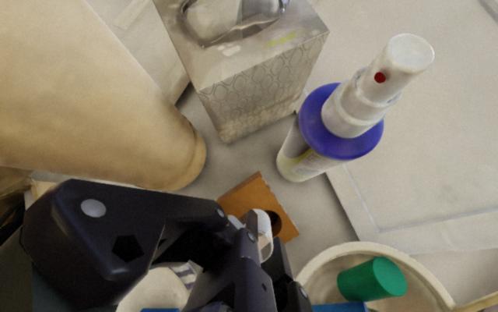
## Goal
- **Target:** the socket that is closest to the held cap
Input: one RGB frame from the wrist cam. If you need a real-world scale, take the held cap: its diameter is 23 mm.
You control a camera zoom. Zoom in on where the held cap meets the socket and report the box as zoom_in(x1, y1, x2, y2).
zoom_in(200, 160, 300, 260)
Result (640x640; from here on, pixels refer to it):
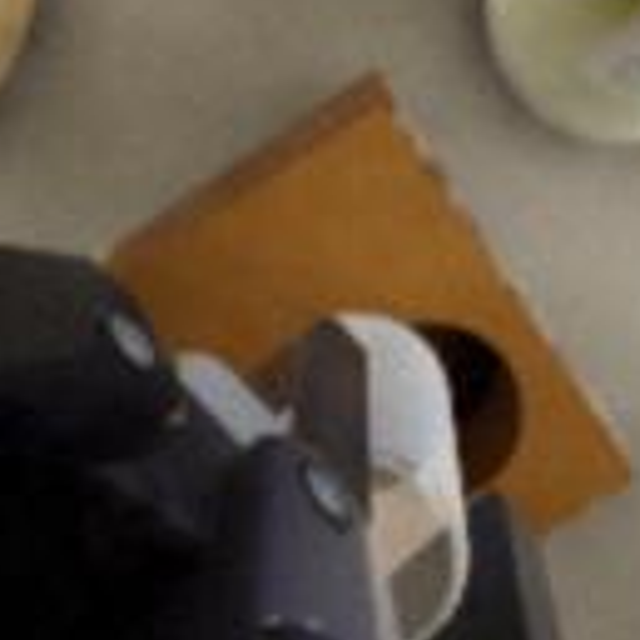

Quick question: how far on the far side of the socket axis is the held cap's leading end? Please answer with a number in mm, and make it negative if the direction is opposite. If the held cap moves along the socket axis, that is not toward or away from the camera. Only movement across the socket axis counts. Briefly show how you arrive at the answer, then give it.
Leading end at (357, 403), socket at (429, 413)
Gap along the axis ≈ 8.2 mm
Pushed straight in, it lands at (355, 377)
Its miss has a component of 46.0 px to the near side
Scale that way ≈ 7.39 px/mm
Offset = 46.0 / 7.39 = 6.2 mm
=> -6.2

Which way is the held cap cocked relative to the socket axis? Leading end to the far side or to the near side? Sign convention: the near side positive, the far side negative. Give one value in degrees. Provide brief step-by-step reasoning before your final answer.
If it were straight, the held cap would be seen about 24° from end-on
It's seen about 22° from end-on
Its tail end leans 24 - 22 = 2° to the near side, so its leading end points to the far side
=> -2

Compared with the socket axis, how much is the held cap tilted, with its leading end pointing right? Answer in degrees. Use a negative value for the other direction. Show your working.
Leading end at (357, 403)
10 mm back along its center line: (357, 438)
If it were straight, that would be at (359, 440)
The difference has a component of 2.1 px left
At about 8.52 px/mm, that's 2.1 / 8.52 = 0.2 mm
Its tail end leans asin(0.2 / 10) = 1° that way, so its leading end points right
=> +1

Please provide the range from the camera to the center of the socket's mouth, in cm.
16.9 cm

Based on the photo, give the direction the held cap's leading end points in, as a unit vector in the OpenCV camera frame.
[0.04, -0.05, 1.00]

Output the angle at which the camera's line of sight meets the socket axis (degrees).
25°

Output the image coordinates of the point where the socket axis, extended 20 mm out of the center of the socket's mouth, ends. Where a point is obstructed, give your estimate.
(444, 489)

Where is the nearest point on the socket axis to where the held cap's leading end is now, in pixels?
(435, 442)
